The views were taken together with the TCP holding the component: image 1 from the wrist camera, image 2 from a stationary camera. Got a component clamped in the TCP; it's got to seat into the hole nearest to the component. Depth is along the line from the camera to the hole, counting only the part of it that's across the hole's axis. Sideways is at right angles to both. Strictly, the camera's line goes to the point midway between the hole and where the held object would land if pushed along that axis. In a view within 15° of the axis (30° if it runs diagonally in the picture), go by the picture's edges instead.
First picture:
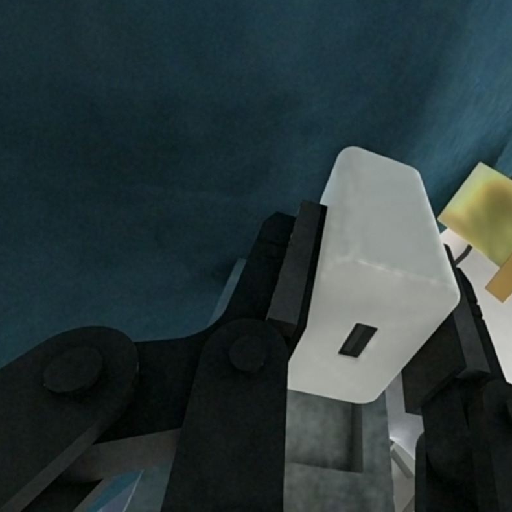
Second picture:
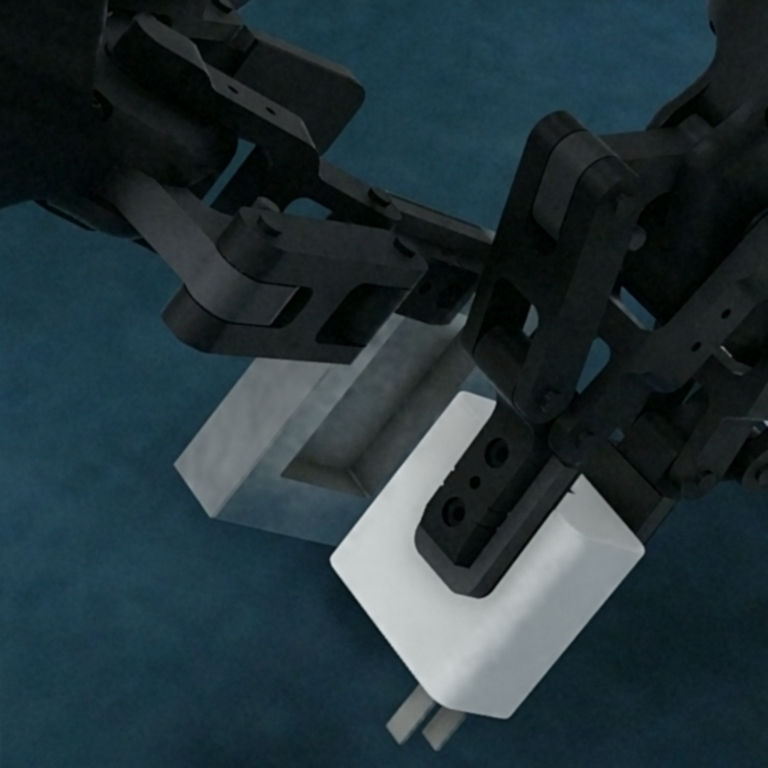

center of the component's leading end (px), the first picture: (328, 317)
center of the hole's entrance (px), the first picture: (318, 370)
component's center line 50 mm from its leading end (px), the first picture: (392, 199)
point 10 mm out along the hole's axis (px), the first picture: (327, 353)
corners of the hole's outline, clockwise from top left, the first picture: (286, 297), (359, 316), (363, 474), (250, 456)
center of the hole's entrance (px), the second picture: (393, 402)
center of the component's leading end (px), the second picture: (425, 481)
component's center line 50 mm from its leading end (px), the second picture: (545, 630)
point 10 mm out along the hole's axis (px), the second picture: (415, 430)
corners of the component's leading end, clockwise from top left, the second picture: (456, 387), (525, 409), (396, 571), (325, 554)
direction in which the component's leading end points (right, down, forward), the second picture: [-0.51, -0.62, 0.60]
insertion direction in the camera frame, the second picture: [-0.50, -0.64, 0.58]
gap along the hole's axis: 19.2 mm
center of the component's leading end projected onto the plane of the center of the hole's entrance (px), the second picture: (383, 426)
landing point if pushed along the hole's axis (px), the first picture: (312, 350)
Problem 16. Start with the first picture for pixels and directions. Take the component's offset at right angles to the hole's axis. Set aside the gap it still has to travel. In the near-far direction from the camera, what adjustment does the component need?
Move it nearer the camera.
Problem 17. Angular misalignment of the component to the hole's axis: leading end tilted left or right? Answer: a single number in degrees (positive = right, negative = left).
-1
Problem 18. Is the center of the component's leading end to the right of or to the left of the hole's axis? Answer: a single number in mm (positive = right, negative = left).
-5.1
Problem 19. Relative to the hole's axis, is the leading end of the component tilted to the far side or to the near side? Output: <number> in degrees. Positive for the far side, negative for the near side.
1
